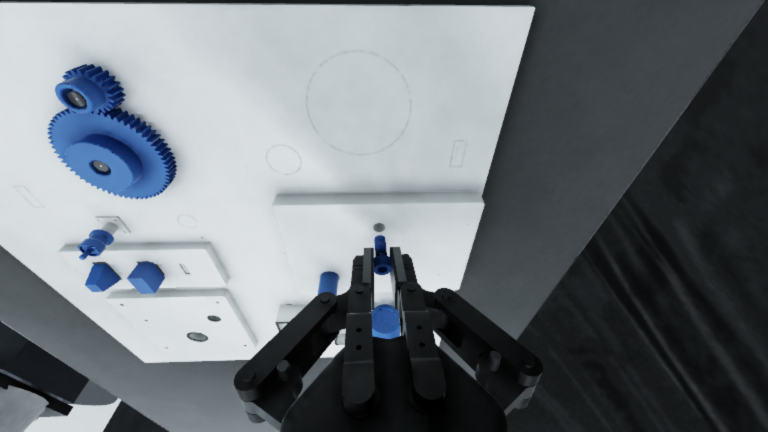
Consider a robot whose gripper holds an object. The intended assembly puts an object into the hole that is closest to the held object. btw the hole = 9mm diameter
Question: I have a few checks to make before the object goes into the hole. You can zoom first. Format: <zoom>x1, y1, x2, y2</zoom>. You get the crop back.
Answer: <zoom>330, 180, 430, 280</zoom>
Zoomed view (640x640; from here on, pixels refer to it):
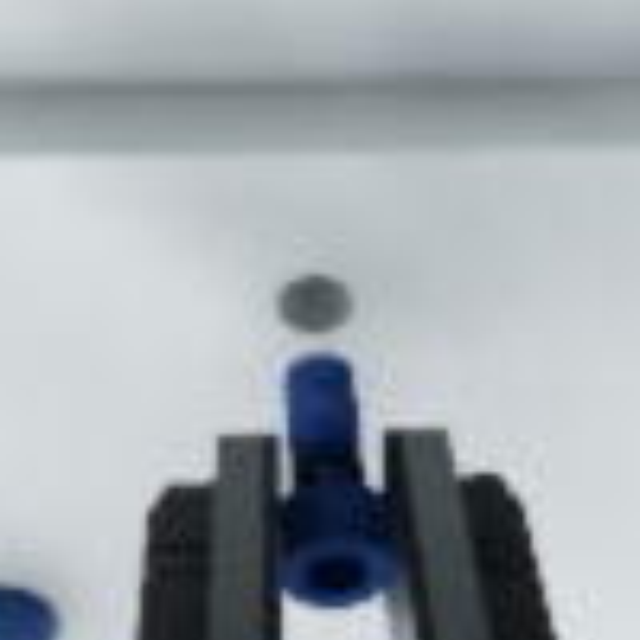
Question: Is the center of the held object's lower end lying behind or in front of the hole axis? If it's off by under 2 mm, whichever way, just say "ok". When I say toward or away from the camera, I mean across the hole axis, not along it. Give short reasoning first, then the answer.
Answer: Leading end at [318, 374], hole at [315, 305]
Gap along the axis ≈ 7.5 mm
Pushed straight in, it lands at [316, 328]
Its miss has a component of 23.3 px away from the viewer
Scale that way ≈ 6.14 px/mm
Offset = 23.3 / 6.14 = 3.8 mm
Answer: behind
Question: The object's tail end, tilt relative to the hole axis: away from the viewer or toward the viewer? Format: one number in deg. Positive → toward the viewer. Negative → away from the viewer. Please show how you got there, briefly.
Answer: If it were straight, the object would be seen about 45° from end-on
It's seen about 49° from end-on
Its tail end leans 49 - 45 = 4° away from the viewer, so its leading end points toward the viewer
Answer: -4
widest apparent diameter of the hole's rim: 76 px
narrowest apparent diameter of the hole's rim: 56 px
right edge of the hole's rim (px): [354, 304]
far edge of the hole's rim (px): [316, 333]
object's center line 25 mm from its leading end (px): [335, 550]
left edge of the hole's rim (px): [276, 306]
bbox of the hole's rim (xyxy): [277, 276, 353, 332]
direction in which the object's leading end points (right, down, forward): [-0.08, -0.69, 0.72]
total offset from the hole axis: 3.8 mm
